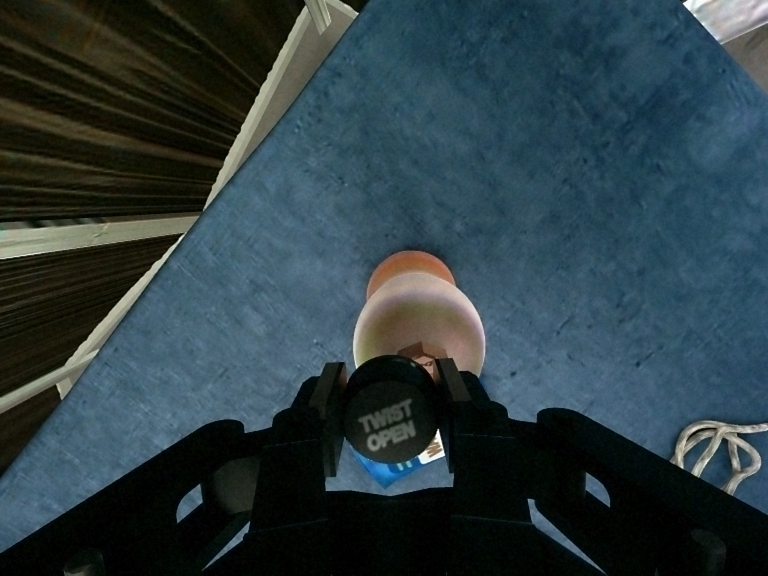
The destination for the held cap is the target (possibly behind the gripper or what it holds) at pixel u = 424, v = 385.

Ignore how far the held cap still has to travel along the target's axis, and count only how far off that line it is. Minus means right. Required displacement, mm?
-12.9 mm
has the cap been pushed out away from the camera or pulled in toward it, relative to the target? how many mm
pulled in toward the camera, 3.4 mm
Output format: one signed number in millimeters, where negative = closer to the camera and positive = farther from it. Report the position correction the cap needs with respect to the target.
3.4
